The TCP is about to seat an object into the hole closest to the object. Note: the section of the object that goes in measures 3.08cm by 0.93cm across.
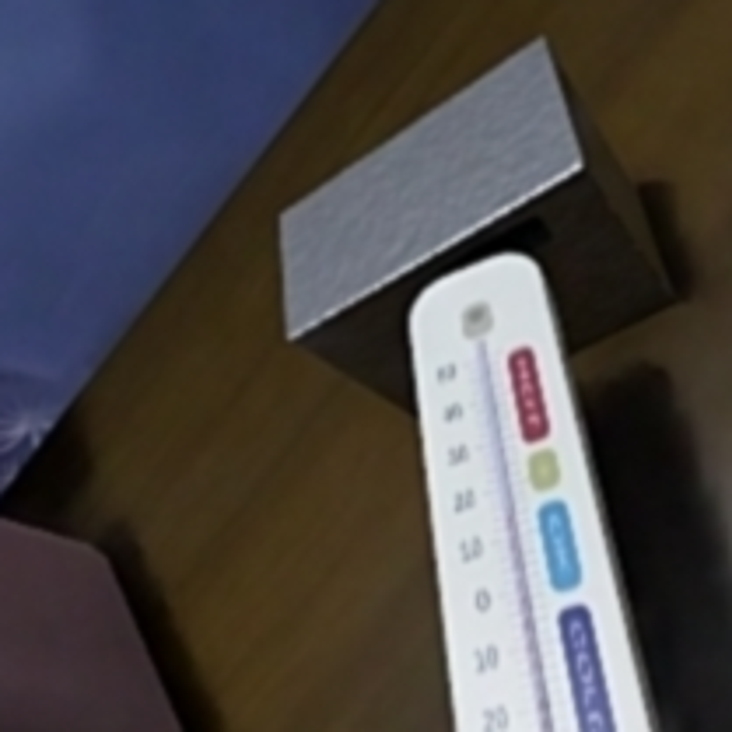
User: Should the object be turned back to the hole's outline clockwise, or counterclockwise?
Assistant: counterclockwise
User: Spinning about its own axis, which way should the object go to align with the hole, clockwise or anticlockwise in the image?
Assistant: It should go anticlockwise.
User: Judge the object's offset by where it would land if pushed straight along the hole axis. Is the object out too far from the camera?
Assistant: No
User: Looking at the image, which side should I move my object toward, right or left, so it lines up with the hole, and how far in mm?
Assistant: Right, 3.7 mm
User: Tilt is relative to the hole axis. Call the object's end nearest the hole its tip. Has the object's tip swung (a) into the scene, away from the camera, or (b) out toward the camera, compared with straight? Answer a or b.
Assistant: a
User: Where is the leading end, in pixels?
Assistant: x=475, y=278
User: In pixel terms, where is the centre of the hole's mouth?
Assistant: x=487, y=258
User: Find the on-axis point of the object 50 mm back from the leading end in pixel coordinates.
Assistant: x=509, y=467
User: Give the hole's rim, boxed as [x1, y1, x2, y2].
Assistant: [425, 216, 553, 298]
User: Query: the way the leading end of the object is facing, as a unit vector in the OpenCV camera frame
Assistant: [-0.15, -0.85, 0.51]
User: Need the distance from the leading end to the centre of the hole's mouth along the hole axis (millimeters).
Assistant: 11.3 mm
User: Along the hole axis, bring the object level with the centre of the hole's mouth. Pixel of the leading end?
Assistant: x=467, y=240
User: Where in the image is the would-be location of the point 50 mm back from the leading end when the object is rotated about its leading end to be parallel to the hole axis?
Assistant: x=515, y=475
